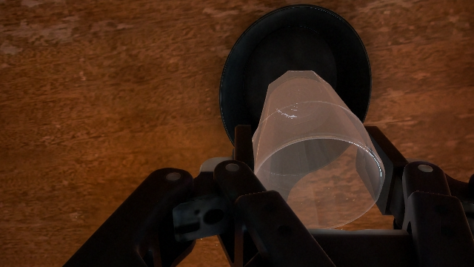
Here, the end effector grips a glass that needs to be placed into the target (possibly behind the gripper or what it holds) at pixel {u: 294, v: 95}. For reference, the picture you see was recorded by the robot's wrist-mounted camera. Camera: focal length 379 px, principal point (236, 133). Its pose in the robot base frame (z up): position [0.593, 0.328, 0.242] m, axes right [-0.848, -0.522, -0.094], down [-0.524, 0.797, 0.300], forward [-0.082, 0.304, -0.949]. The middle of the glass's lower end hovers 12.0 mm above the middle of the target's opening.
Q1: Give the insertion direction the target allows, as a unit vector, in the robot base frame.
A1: [0.00, 0.00, -1.00]
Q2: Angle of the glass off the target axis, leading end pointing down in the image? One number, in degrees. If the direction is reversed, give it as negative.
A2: -20
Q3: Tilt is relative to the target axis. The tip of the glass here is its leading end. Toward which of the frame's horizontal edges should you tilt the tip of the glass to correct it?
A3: Toward the bottom edge
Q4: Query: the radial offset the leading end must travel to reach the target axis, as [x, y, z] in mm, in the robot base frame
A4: [-0.1, 1.6, 0.0]
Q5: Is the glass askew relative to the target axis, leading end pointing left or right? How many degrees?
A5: left, 4 deg
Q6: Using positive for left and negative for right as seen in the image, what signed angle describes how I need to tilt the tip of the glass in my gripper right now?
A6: -4°
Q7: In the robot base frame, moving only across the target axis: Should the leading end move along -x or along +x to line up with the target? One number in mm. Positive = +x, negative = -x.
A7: 0
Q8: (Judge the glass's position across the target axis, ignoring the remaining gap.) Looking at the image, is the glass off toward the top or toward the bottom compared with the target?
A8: It's off toward the top of the image.
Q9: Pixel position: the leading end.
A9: (297, 98)
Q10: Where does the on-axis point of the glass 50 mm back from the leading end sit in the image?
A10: (311, 164)
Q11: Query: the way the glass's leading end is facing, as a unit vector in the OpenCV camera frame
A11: [0.02, -0.60, 0.80]
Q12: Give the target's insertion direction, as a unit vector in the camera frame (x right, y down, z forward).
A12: [0.09, -0.30, 0.95]
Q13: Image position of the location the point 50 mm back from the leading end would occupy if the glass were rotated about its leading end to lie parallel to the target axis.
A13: (304, 125)
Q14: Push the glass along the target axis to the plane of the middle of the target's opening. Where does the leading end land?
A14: (296, 93)
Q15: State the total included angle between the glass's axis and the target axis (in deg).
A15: 20 deg
